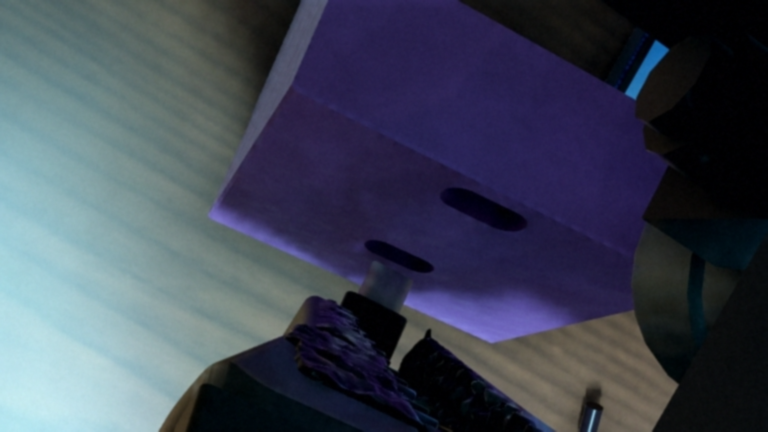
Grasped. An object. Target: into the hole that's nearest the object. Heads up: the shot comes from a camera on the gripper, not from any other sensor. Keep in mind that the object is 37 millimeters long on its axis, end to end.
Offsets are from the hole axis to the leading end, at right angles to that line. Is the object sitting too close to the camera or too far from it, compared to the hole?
Too far
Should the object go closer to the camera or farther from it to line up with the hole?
Closer
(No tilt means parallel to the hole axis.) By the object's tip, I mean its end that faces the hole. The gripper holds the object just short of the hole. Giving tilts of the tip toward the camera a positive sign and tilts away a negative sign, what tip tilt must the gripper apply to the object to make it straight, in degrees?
-8°
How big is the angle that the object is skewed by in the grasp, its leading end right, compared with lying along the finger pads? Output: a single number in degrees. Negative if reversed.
0
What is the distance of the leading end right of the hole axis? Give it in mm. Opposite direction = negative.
-0.2
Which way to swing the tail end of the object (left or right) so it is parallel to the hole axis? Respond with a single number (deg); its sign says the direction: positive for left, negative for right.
-6
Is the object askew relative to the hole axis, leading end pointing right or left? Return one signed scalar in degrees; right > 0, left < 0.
6
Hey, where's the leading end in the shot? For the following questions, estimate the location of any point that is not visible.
[393, 271]
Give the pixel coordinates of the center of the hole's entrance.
[399, 256]
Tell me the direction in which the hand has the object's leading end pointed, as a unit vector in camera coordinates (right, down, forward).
[0.41, -0.88, 0.24]
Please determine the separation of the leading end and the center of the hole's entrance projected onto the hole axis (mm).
2.0 mm
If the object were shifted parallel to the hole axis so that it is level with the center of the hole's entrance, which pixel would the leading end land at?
[396, 260]
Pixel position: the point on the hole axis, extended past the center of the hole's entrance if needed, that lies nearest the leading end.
[395, 267]
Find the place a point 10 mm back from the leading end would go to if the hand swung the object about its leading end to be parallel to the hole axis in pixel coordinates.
[375, 323]
